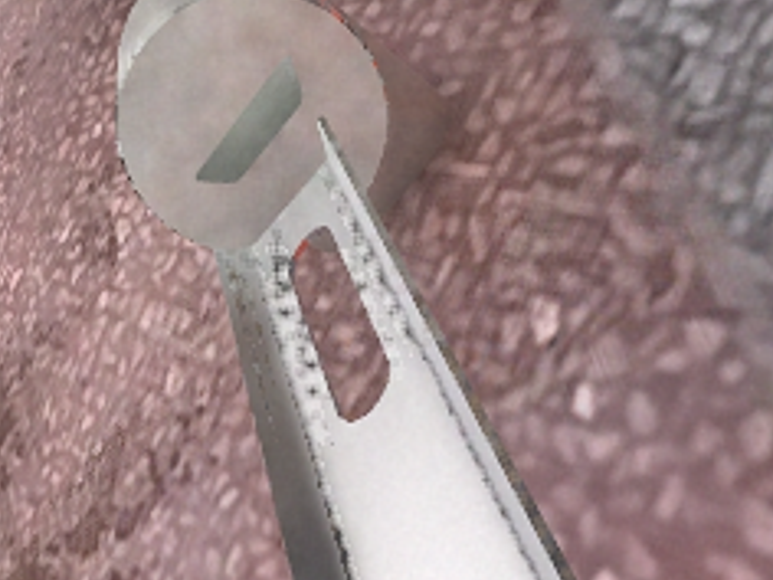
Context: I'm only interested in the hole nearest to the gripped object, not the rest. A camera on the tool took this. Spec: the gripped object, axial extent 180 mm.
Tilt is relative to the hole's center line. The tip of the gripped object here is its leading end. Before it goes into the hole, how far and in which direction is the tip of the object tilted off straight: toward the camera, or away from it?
5.7° toward the camera
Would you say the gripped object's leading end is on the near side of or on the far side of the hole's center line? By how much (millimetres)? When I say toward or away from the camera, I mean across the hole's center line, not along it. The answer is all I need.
0.4 mm to the near side
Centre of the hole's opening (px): [255, 129]
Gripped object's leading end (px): [280, 195]
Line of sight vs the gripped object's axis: 26.6 degrees
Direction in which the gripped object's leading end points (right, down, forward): [-0.23, -0.54, 0.81]
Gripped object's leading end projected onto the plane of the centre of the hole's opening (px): [255, 126]
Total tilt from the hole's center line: 5.7 degrees
